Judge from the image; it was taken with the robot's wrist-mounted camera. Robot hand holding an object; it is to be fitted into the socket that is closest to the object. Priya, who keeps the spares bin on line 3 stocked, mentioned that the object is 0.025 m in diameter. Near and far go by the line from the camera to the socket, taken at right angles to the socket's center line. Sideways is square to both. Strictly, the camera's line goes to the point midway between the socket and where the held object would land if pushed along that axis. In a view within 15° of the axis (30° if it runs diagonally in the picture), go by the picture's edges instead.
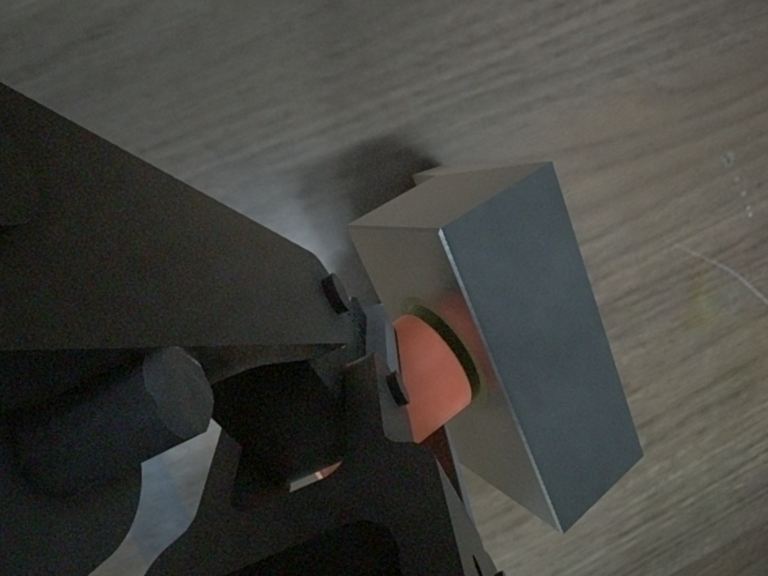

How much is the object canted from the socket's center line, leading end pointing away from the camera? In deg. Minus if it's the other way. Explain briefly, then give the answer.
Leading end at (434, 359)
10 mm back along its center line: (401, 384)
If it were straight, that would be at (400, 383)
The difference has a component of 0.4 px further from the camera
At about 1.25 px/mm, that's 0.4 / 1.25 = 0.3 mm
Its back end leans asin(0.3 / 10) = 2° that way, so its leading end points nearer to the camera
Final answer: -2
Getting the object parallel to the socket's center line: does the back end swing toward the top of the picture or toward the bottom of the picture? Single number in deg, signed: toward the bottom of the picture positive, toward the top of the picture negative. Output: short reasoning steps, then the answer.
Leading end at (434, 359)
10 mm back along its center line: (401, 384)
If it were straight, that would be at (400, 383)
The difference has a component of 0.7 px toward the bottom of the picture
At about 4.5 px/mm, that's 0.7 / 4.5 = 0.2 mm
Its back end leans asin(0.2 / 10) = 1° that way, so its leading end points toward the top of the picture
Final answer: -1
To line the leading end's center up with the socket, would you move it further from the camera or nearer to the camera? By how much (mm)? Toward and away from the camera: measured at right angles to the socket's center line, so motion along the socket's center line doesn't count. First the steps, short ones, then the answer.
Leading end at (434, 359), socket at (441, 352)
Gap along the axis ≈ 2.9 mm
Pushed straight in, it lands at (444, 352)
Its miss has a component of 2.5 px nearer to the camera
Scale that way ≈ 1.59 px/mm
Offset = 2.5 / 1.59 = 1.6 mm
Final answer: 1.6 mm further
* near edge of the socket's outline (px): (459, 339)
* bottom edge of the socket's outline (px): (474, 399)
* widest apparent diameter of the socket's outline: 113 px
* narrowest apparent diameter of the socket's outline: 42 px
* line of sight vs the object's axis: 71°
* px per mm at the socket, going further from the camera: 1.6
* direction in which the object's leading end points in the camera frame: [0.79, -0.52, 0.32]
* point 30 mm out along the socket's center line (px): (336, 427)
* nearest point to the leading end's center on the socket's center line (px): (431, 359)
